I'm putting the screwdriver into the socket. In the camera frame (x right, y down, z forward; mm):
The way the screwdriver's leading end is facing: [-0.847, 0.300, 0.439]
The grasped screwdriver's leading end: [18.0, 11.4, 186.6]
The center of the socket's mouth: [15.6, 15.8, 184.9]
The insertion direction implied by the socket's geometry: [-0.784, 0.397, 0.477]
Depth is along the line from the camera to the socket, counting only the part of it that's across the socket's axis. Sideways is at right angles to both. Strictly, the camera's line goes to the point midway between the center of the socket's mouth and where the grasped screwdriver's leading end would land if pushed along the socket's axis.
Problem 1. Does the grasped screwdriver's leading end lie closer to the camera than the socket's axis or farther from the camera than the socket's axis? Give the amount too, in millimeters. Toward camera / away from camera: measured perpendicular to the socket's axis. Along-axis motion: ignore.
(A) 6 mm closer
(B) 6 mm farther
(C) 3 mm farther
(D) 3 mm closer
C

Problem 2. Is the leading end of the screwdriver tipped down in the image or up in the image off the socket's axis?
up

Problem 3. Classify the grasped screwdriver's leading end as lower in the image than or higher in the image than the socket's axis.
higher

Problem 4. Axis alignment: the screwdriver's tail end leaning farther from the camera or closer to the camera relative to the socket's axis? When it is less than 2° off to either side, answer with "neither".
farther
